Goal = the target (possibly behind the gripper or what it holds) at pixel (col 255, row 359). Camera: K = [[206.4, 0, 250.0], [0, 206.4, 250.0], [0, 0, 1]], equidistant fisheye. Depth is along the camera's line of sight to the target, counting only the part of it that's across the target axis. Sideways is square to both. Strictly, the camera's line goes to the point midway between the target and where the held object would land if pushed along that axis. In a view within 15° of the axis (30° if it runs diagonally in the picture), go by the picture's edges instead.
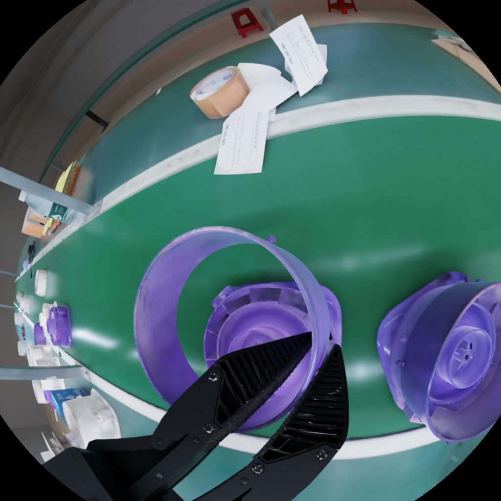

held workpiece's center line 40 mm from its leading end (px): (209, 333)
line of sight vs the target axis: 26.9°
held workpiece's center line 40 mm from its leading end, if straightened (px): (208, 333)
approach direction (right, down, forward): [0.39, 0.22, 0.90]
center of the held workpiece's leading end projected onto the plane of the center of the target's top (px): (248, 323)
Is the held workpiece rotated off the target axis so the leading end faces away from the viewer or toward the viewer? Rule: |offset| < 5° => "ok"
ok
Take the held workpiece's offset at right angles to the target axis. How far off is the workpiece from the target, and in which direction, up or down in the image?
28.8 mm up
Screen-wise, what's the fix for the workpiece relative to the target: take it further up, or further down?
Take it further down on the screen.
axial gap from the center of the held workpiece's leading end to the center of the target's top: 16.3 mm
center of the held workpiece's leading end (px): (239, 325)
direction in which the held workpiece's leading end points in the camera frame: [0.38, 0.21, 0.90]
